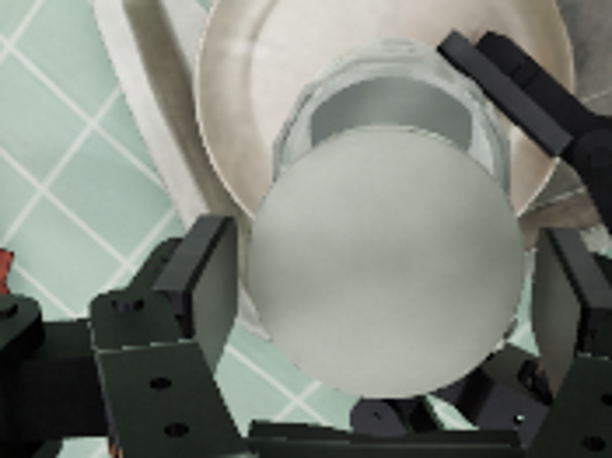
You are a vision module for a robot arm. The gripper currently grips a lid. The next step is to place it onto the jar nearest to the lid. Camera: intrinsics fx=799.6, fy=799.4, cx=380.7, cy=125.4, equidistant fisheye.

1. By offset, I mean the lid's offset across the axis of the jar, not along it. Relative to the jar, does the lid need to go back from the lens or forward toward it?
Forward toward the lens, 15.4 mm.
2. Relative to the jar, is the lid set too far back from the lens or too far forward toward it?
Too far back from the lens, 15.4 mm.
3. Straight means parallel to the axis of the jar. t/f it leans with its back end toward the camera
true
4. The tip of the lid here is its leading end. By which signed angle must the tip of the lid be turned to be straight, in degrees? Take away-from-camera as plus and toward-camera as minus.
-11°
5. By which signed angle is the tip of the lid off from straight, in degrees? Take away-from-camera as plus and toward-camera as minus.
+11°
